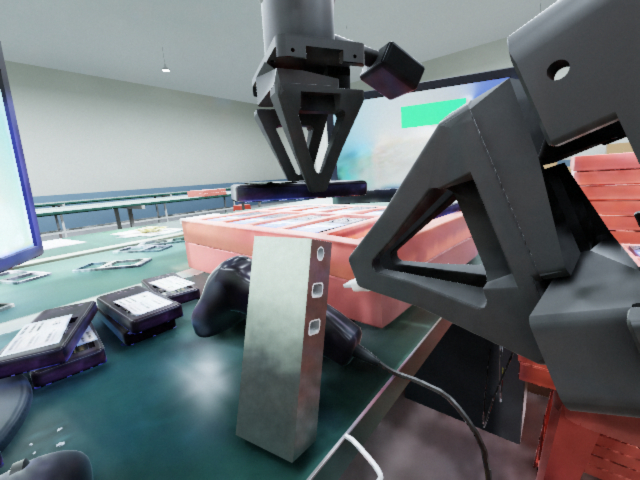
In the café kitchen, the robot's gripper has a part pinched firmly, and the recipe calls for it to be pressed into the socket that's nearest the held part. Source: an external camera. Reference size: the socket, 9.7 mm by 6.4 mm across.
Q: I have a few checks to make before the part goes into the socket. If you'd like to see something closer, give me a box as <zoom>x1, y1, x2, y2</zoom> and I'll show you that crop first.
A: <zoom>270, 220, 370, 320</zoom>
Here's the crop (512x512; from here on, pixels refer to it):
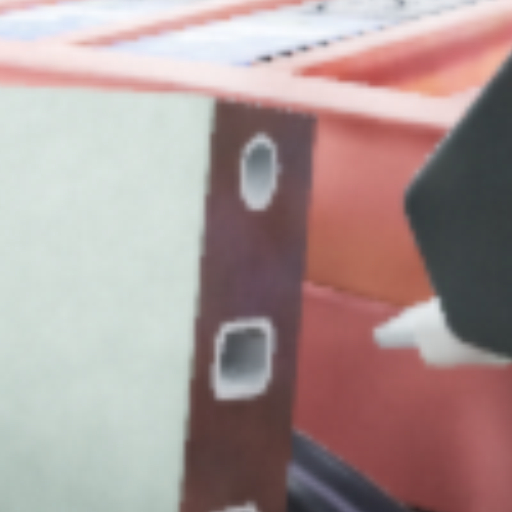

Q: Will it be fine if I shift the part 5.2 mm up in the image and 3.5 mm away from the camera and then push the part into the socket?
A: Not yet. That move goes the wrong way. Swing the part's rear end 6° down in the image and 20° away from the camera, pivoting on its leading end. Roll it 22° clockwise, as seen from its rear end. Move the part 5.2 mm down in the image and 3.5 mm away from the camera. Then slide it straight in.

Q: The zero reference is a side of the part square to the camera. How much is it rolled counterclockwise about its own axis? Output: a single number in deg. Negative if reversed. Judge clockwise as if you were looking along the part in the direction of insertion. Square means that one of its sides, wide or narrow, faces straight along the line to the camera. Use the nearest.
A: 22

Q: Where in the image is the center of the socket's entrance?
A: (243,359)

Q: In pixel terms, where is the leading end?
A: (395,326)

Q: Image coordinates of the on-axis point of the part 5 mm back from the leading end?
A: (433,325)

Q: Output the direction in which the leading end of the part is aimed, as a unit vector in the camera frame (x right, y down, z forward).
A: [-0.67, 0.13, 0.73]

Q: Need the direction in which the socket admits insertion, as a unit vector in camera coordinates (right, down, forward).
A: [-0.87, -0.04, 0.50]

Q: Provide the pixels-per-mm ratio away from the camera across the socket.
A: 4.7

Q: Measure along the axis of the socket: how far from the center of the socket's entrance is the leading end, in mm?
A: 18.2 mm

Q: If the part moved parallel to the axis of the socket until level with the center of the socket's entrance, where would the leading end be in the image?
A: (234,306)
